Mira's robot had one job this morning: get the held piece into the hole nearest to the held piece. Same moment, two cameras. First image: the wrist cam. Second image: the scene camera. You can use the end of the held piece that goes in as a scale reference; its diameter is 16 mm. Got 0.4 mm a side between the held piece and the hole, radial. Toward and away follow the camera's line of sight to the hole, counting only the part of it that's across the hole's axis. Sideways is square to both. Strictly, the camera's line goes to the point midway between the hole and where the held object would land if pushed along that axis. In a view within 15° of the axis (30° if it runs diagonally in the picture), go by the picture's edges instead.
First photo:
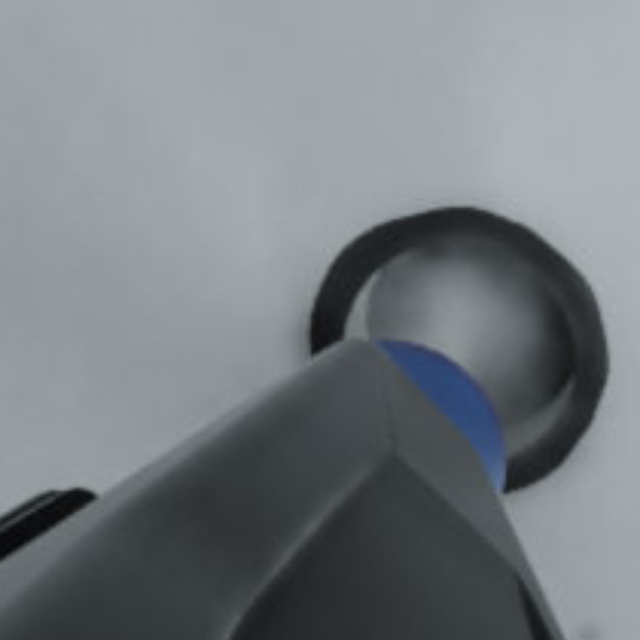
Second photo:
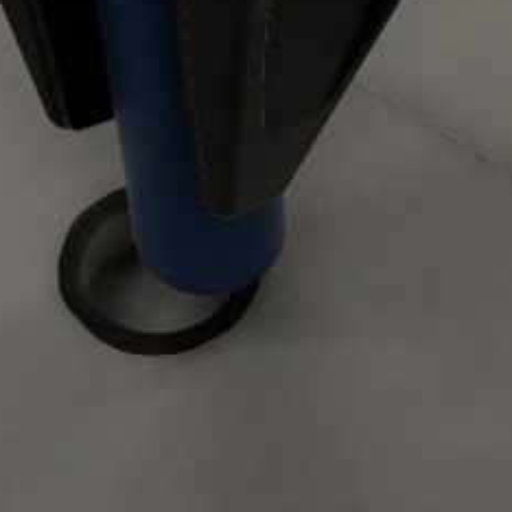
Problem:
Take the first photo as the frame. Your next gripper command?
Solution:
Tilt the held piece's rear end 3° right and 3° farther from the camera, pivoting on its leading end. Shift the held piece 0.7 mm right and 5.5 mm closer to the camera. Then guide it straight in.
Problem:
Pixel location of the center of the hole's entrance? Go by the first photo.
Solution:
[456, 357]
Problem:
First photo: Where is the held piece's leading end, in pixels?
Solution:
[392, 451]
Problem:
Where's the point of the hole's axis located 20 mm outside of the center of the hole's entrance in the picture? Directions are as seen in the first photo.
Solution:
[403, 455]
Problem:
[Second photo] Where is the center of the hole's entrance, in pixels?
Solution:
[159, 264]
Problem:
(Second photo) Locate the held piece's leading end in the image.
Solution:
[210, 230]
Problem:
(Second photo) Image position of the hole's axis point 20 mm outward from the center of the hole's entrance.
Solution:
[155, 155]
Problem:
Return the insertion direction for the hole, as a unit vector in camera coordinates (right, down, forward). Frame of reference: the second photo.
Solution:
[-0.03, 0.65, 0.76]
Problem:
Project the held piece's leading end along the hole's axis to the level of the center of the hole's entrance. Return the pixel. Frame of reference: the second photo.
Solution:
[210, 271]
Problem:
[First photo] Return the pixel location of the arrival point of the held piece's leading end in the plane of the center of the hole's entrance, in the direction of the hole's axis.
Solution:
[413, 414]
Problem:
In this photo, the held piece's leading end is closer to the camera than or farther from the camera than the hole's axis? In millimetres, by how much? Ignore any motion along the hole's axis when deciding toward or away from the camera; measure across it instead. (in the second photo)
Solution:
Closer, 1.0 mm
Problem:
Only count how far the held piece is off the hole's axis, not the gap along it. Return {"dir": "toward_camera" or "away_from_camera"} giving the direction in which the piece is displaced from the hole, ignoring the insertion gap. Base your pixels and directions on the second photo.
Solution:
{"dir": "toward_camera"}
